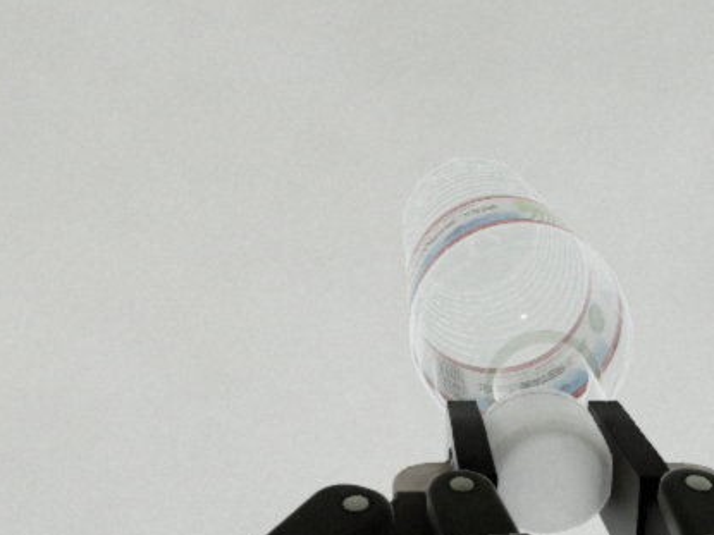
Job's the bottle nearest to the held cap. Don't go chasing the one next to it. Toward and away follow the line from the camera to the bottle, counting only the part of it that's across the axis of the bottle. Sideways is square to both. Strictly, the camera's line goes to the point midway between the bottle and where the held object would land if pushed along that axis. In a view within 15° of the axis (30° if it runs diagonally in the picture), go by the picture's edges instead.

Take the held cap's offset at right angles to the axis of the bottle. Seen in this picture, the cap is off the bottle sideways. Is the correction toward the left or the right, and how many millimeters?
Toward the right, 6.9 mm

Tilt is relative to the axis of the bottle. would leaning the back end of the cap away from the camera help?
yes

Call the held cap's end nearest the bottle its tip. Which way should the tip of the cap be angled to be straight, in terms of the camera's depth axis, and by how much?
Toward the camera, 3°

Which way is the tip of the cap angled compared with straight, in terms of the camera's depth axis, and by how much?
Away from the camera, 3°

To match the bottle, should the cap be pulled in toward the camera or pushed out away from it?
Pulled in

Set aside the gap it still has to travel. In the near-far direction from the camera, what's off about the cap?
It's too far from the camera.

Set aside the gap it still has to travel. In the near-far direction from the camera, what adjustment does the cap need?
Move it nearer the camera.
